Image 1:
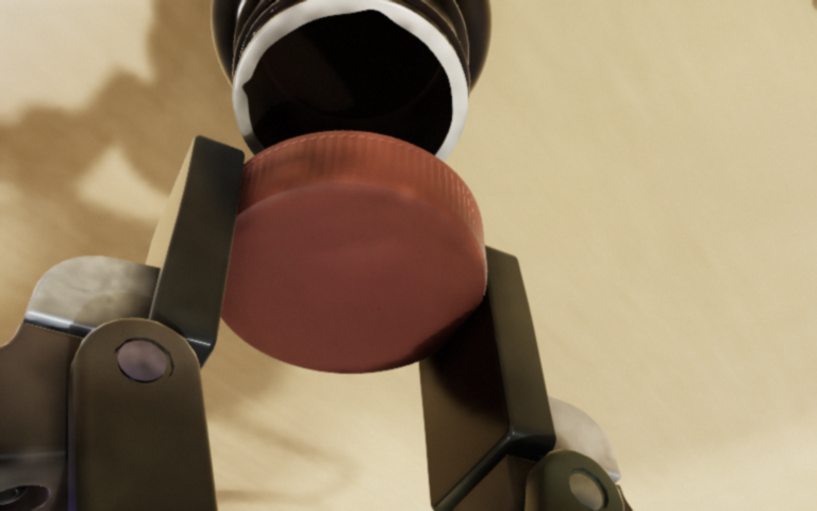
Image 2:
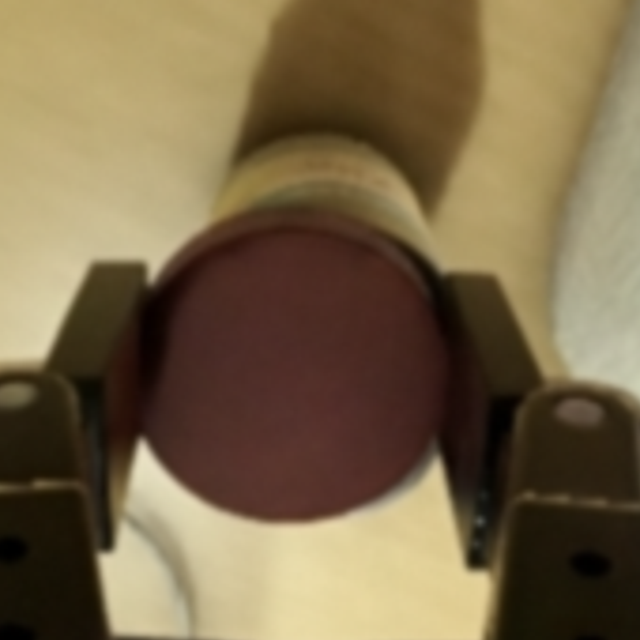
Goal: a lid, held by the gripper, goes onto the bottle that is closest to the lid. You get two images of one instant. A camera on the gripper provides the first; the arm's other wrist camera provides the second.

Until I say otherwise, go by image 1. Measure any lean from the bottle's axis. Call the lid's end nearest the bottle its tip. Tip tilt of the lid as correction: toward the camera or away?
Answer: As correction, the tip should be tilted 3° away from the camera.
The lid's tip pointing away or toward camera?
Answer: toward
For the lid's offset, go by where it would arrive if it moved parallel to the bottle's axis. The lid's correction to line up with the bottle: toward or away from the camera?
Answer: Toward
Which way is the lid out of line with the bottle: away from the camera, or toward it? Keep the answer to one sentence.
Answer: It is out of line away from the camera.
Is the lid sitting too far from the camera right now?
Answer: Yes
